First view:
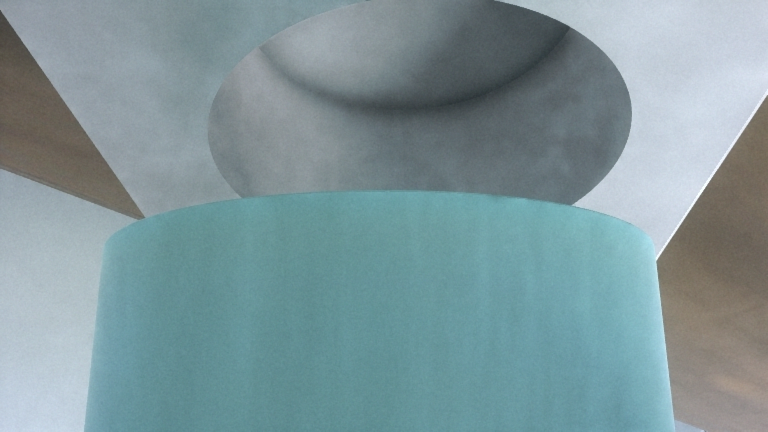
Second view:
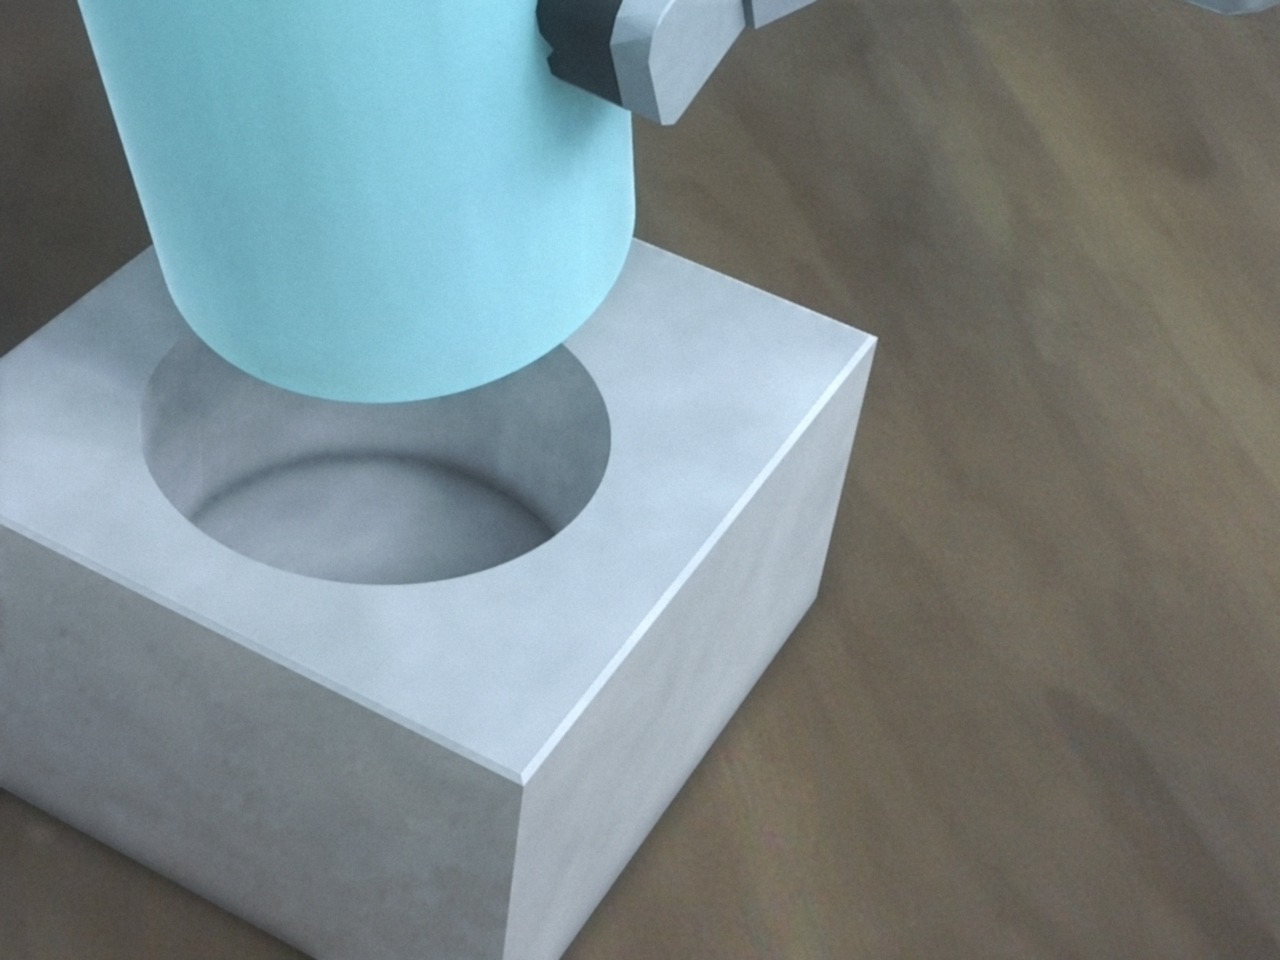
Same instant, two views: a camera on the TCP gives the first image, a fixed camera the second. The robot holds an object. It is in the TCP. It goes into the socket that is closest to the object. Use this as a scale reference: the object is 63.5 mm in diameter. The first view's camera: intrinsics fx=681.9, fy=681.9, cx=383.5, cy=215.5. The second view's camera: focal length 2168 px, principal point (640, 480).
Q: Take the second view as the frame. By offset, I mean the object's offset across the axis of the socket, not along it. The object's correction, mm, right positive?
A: -1 mm
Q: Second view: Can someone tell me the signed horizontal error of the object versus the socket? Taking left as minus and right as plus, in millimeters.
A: +1 mm
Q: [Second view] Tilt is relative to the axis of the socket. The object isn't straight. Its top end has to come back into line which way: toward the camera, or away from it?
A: away
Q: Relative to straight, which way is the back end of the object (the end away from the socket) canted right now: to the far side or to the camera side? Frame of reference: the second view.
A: Camera side
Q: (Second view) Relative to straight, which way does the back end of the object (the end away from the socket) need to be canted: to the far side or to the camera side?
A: Far side
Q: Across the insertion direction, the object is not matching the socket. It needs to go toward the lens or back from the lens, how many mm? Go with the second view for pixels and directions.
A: Toward the lens, 13 mm.
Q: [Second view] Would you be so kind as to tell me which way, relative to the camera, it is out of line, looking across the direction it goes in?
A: Away from the camera
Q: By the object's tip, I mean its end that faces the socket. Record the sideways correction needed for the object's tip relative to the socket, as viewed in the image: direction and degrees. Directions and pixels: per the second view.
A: Left, 9°
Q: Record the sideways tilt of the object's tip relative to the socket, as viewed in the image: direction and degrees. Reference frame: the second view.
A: Right, 9°
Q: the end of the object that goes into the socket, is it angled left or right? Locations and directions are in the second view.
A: right
